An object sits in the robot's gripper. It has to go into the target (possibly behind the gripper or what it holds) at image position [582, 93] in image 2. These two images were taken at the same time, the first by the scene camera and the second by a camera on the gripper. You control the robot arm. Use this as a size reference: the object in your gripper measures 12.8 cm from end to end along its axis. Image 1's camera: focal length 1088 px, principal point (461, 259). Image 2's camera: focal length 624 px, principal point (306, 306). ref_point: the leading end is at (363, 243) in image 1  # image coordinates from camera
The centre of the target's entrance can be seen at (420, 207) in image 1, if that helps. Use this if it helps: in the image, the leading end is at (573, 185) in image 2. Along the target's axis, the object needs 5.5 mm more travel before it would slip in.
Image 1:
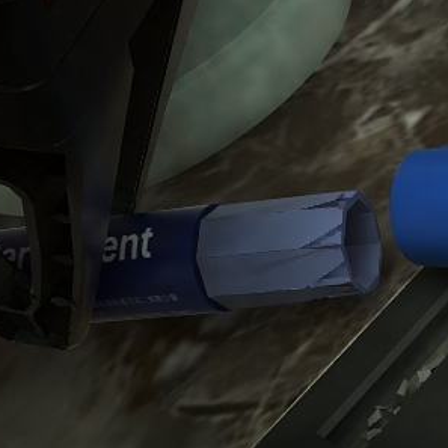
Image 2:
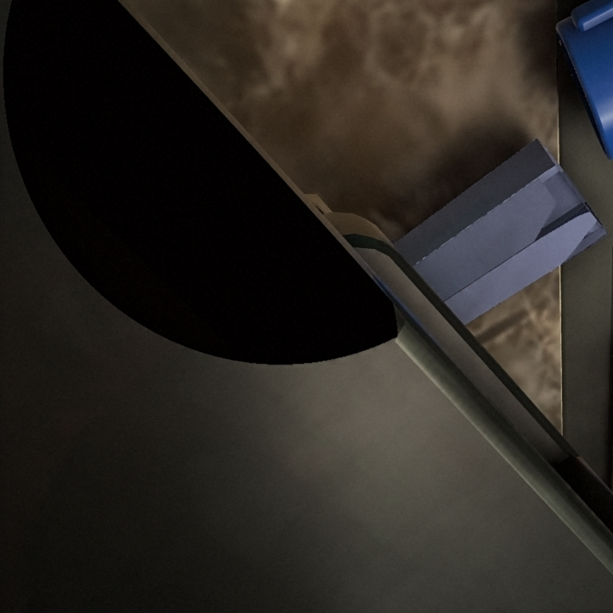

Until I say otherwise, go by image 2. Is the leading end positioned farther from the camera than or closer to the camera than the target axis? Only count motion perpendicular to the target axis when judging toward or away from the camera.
Farther
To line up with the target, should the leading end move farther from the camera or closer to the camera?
Closer
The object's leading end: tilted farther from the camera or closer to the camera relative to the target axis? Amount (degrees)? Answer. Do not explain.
0.0°
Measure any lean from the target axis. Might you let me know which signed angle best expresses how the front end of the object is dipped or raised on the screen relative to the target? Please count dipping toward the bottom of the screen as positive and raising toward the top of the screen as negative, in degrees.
-13.1°
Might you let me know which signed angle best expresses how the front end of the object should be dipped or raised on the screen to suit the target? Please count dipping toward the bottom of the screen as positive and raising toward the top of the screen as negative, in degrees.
+13.1°
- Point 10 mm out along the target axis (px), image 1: (374, 207)
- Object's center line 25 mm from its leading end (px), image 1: (235, 255)
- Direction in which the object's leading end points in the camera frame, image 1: [0.95, -0.09, -0.31]
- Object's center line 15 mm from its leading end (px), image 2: (488, 243)
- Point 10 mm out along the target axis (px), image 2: (513, 126)
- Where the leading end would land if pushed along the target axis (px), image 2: (611, 169)
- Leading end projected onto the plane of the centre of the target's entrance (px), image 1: (389, 243)
